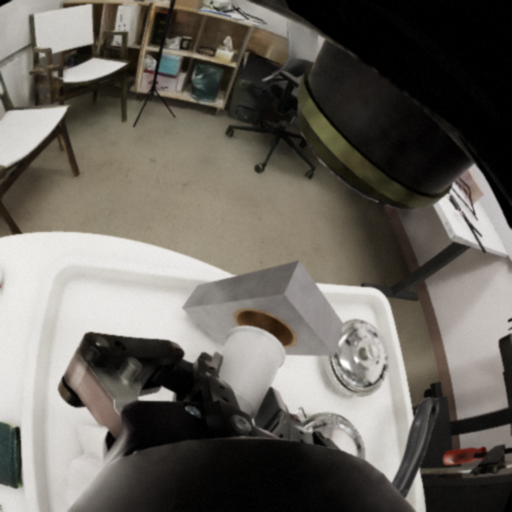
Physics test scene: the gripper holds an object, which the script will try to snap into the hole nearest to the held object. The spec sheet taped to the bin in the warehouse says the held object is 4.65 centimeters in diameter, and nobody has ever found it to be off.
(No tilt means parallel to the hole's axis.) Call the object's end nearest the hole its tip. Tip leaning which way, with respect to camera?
Away from the camera.

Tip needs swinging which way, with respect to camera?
Toward the camera.

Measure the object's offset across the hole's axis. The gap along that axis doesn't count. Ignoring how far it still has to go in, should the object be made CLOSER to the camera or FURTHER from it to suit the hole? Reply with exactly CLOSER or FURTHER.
FURTHER
